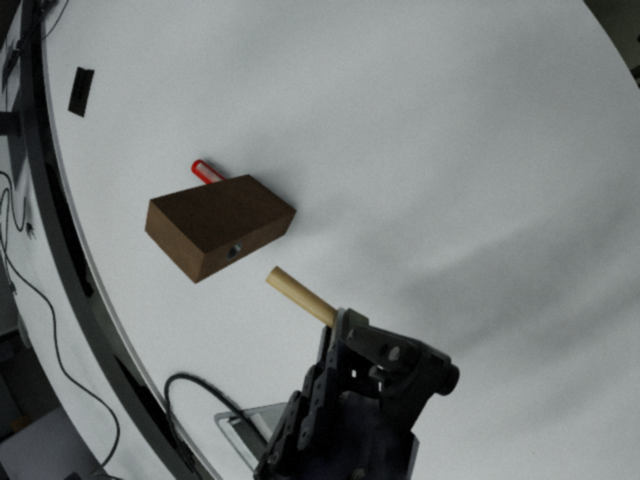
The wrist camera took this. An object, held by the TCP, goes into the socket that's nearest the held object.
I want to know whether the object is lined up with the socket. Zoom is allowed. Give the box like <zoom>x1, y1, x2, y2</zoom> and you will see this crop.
<zoom>190, 200, 350, 360</zoom>
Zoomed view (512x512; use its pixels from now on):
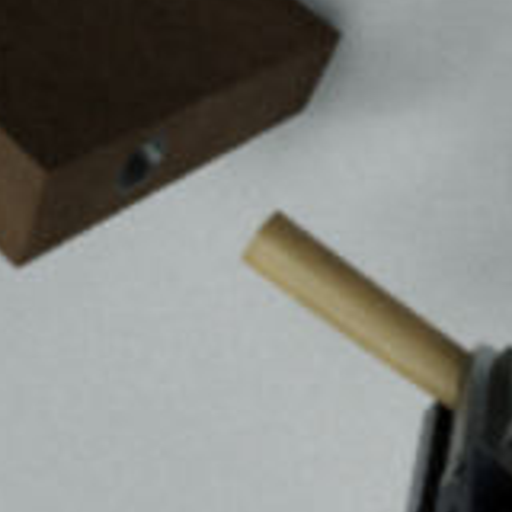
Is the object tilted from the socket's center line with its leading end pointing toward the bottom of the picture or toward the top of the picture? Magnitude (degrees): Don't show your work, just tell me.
Down, 4°
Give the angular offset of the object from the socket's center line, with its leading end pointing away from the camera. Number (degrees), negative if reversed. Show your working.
If it were straight, the object would be seen about 76° from end-on
It's seen about 82° from end-on
Its rear end leans 82 - 76 = 6° further from the camera, so its leading end points nearer to the camera
Final answer: -6
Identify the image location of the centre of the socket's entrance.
x=141, y=164
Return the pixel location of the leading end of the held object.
x=260, y=235
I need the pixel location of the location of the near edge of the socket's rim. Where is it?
x=131, y=156
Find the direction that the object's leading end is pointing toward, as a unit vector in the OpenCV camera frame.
[-0.81, -0.58, 0.08]
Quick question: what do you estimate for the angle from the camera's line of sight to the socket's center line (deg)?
68°
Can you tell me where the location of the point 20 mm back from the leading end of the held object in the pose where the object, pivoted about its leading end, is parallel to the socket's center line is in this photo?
x=335, y=298
